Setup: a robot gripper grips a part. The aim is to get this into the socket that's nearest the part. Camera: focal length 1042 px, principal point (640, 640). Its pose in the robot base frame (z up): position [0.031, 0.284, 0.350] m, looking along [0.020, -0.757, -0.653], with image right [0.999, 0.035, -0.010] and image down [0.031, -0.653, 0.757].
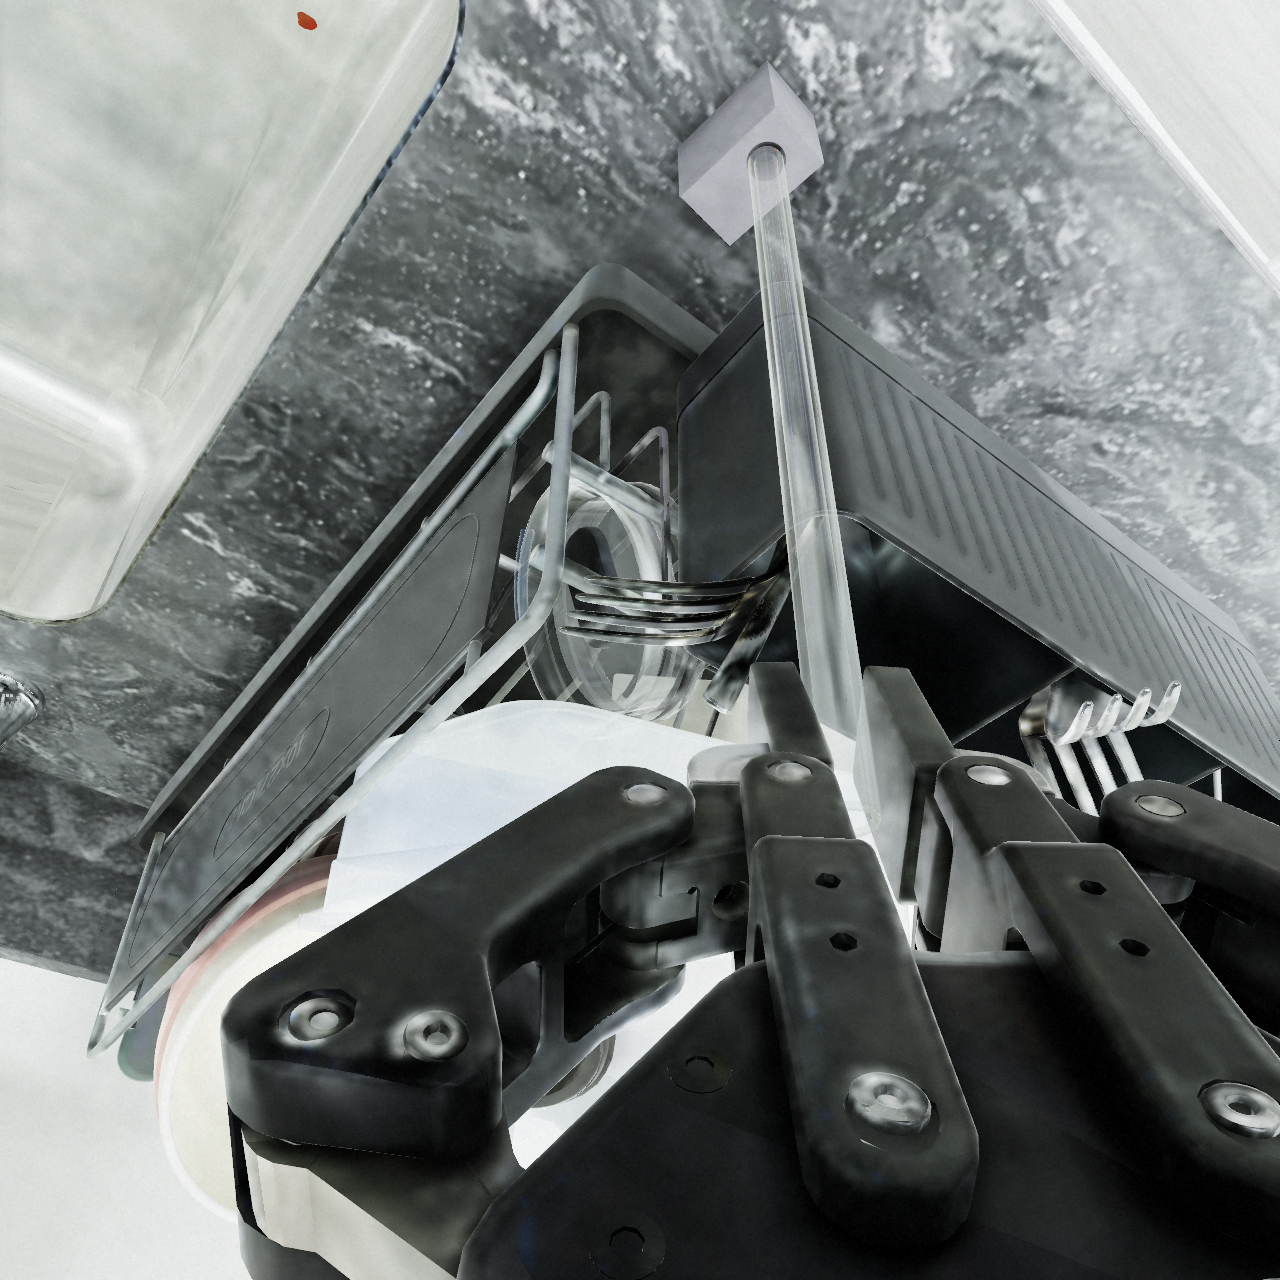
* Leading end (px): (765, 163)
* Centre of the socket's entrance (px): (766, 161)
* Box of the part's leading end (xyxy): [747, 145, 783, 181]
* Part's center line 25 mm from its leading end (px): (771, 208)
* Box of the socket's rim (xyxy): [746, 141, 786, 181]
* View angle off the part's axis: 26°
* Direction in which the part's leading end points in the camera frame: [0.02, -0.77, 0.64]
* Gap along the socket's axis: 10.4 mm
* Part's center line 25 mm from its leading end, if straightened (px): (772, 207)
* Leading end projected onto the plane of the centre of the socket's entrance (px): (763, 147)
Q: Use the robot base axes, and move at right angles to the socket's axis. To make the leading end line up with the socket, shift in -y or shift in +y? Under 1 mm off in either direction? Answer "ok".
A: -y
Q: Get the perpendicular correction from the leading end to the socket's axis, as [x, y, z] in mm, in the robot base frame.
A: [1.4, -4.1, 0.0]
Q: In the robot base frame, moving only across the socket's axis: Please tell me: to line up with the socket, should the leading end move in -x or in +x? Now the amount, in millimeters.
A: 1.4 mm +x
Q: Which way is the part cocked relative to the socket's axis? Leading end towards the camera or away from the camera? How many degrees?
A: 1° towards
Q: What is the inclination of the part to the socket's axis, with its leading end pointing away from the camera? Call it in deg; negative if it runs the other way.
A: -1
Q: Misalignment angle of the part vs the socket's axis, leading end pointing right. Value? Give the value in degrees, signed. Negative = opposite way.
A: 1
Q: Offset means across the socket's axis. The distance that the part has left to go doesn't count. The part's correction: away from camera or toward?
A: Away from the camera.
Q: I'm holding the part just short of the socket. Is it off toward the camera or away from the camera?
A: It's off toward the camera.
